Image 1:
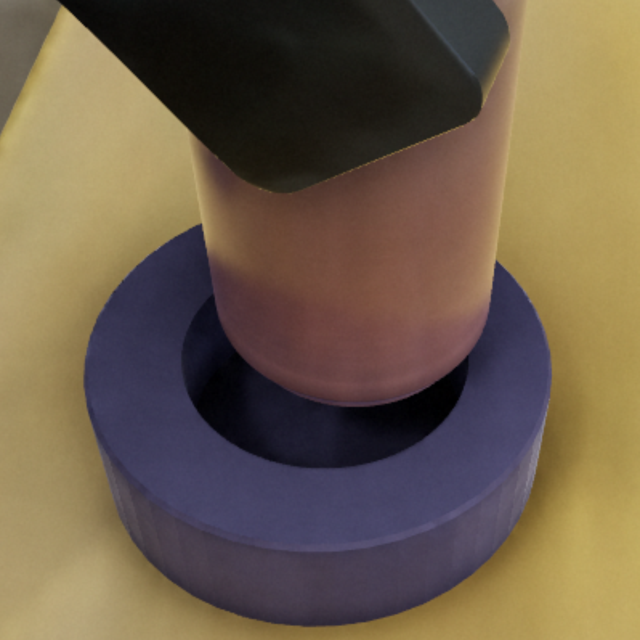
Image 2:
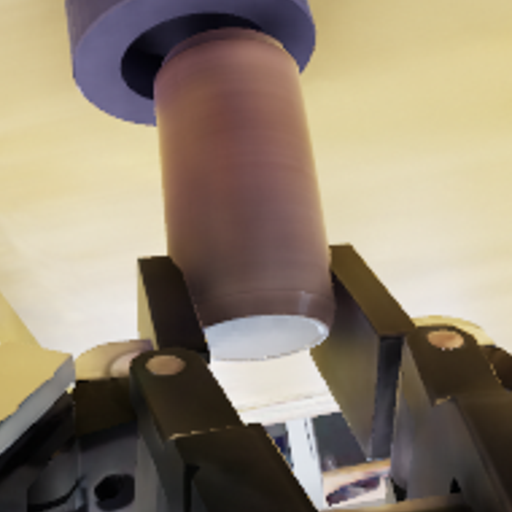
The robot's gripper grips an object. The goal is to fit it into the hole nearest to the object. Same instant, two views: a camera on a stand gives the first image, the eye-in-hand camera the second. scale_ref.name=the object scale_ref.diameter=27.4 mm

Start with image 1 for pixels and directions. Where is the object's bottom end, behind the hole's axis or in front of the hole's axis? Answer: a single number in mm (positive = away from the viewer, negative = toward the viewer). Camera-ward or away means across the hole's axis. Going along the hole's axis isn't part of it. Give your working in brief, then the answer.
Image 1: leading end at (356, 313), hole at (329, 353)
Image 2: leading end at (224, 65), hole at (196, 60)
Let g be the gap along the axis, d the offset away from image 1's camera, and s the offset to the right in image 1
s ≈ 2.8 mm
In image 1 it looks 4.2 mm out along the axis: 0.62 g + 0.78 d - 0.01 s = 4.2
In image 2 it looks 2.0 mm out along the axis: 0.82 g - 0.09 d + 0.57 s = 2.0
Solving: g = 1.0 mm, d = 4.6 mm
So: 4.6
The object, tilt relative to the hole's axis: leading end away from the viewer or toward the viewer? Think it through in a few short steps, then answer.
If it were straight, the object would be seen about 40° from end-on
It's seen about 37° from end-on
Its rear end leans 40 - 37 = 3° toward the viewer, so its leading end points away from the viewer
So: away
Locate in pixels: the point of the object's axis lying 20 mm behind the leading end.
(354, 185)
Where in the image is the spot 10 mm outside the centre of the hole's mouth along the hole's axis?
(327, 290)
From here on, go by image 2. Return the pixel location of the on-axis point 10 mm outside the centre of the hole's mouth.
(204, 104)
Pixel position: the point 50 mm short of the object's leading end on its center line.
(255, 316)
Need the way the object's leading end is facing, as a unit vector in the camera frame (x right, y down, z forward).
[-0.02, -0.88, 0.48]
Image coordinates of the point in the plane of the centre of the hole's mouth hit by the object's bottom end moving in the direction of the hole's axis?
(223, 61)
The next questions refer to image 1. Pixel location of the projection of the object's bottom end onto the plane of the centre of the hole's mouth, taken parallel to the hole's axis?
(356, 319)
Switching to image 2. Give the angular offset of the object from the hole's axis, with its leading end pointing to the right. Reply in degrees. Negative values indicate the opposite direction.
4
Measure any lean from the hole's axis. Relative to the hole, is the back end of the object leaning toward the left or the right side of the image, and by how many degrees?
Toward the left side, 4 degrees
